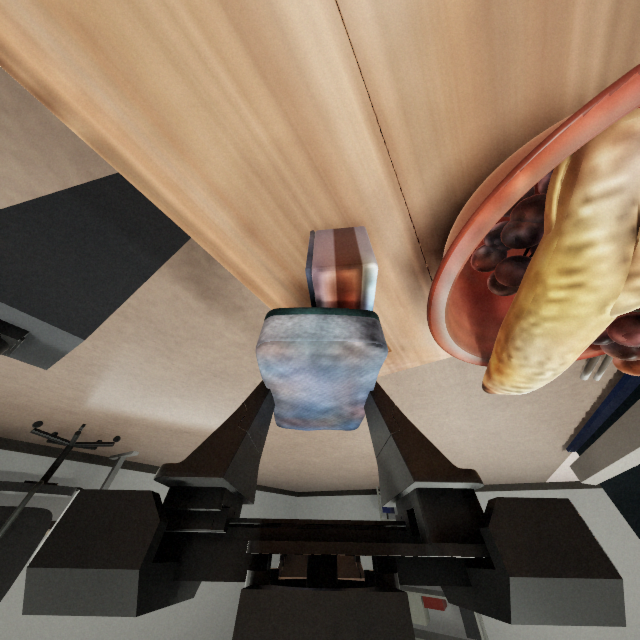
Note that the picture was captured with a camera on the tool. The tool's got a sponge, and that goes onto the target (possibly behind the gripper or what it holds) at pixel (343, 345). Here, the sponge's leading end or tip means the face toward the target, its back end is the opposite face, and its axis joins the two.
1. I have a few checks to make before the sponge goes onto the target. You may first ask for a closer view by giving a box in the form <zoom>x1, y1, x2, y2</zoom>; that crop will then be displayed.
<zoom>170, 180, 430, 440</zoom>
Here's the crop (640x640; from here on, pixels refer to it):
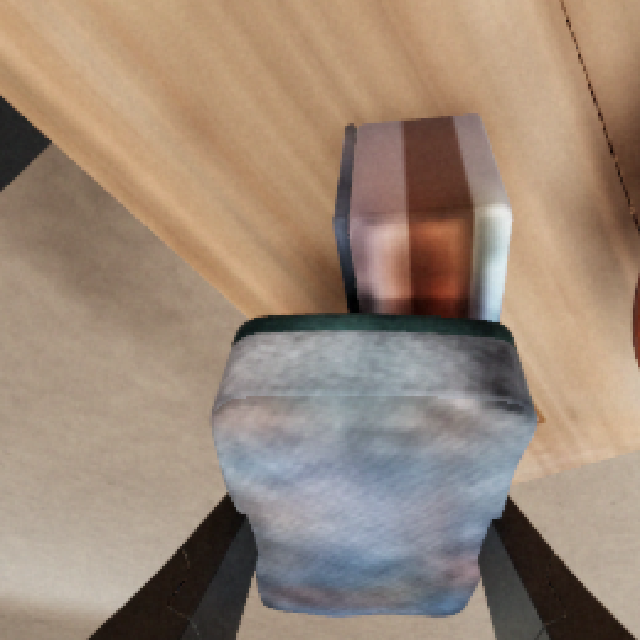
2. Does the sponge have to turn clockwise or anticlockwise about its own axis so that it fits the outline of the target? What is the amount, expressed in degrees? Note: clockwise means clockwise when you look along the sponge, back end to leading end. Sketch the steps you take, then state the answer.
Across its leading end, its midline runs from (257, 450) to (481, 455)
Matched to the target, that would run from (260, 457) to (482, 447)
So it's rolled about 7° clockwise
So: anticlockwise, 7 deg
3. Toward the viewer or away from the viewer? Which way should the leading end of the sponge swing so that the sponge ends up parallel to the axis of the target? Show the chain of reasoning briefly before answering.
If it were straight, the sponge would be seen about 58° from end-on
It's seen about 54° from end-on
Its back end leans 58 - 54 = 4° toward the viewer, so its leading end points away from the viewer
So: toward
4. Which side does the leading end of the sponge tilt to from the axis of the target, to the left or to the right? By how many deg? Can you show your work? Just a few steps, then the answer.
Leading end at (369, 452)
20 mm back along its center line: (368, 514)
If it were straight, that would be at (367, 516)
The difference has a component of 0.8 px to the right
At about 3.71 px/mm, that's 0.8 / 3.71 = 0.2 mm
Its back end leans asin(0.2 / 20) = 1° that way, so its leading end points to the left
So: left, 1 deg
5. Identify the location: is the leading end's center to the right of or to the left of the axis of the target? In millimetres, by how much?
left, 17.9 mm
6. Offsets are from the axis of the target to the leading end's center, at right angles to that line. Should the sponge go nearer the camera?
Yes
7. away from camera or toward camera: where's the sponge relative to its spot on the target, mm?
away from camera, 2.4 mm
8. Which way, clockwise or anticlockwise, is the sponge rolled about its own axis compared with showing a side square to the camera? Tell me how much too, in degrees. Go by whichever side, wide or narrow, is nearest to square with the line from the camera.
0 deg
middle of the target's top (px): (427, 407)
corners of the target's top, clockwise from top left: (329, 221), (515, 207), (481, 509), (381, 511)
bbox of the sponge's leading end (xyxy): [225, 306, 519, 542]
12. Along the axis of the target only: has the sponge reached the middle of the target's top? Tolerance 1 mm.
no
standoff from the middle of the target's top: 14.6 mm
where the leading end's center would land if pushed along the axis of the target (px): (370, 413)
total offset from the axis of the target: 18.1 mm
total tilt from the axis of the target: 3 deg
